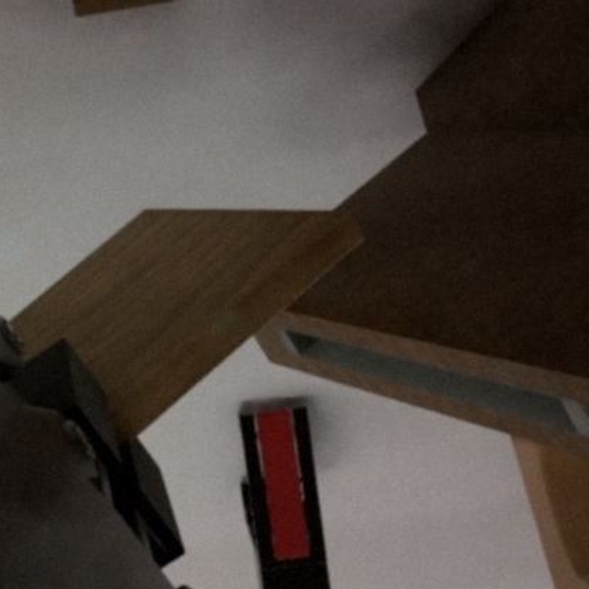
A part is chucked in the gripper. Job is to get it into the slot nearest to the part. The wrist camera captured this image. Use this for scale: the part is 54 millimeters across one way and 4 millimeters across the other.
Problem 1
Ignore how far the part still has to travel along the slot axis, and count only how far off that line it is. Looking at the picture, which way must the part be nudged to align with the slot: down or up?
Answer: Down
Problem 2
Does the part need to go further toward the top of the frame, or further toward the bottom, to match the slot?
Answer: Further toward the bottom
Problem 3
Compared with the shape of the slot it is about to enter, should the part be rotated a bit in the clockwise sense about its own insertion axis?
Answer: Yes
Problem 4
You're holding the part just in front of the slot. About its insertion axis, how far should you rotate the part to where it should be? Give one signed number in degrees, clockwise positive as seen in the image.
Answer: +3°
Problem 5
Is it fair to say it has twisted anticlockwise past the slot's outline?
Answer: Yes
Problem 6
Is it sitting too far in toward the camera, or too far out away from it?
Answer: Too far out away from it
